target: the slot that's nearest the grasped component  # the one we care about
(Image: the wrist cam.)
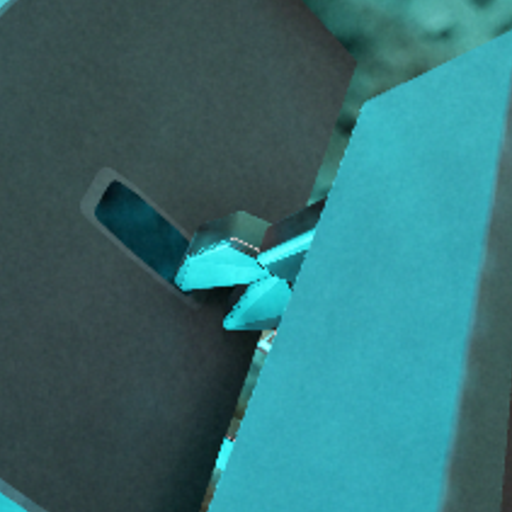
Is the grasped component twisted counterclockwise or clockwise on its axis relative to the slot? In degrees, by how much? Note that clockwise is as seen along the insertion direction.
0.7 deg counterclockwise
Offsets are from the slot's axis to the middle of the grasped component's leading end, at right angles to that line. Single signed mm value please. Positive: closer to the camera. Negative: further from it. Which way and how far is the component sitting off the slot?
-3.3
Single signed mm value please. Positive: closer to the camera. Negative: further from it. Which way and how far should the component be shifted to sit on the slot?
3.3
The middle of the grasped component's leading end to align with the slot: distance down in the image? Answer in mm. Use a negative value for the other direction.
-8.5
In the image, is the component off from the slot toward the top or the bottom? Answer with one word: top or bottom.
bottom
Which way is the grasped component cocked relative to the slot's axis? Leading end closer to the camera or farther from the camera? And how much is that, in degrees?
0.1 deg closer
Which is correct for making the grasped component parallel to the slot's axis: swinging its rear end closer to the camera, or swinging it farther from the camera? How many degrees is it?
0.1 deg closer
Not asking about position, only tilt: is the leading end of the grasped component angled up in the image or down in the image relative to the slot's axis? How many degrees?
0.0 deg
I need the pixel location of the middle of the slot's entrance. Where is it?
(152, 237)
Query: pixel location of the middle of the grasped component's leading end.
(206, 292)
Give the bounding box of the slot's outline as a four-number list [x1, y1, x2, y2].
[96, 182, 204, 294]
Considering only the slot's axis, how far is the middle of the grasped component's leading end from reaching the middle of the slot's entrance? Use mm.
1.2 mm
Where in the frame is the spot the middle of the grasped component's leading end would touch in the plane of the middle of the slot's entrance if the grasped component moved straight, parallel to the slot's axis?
(199, 296)
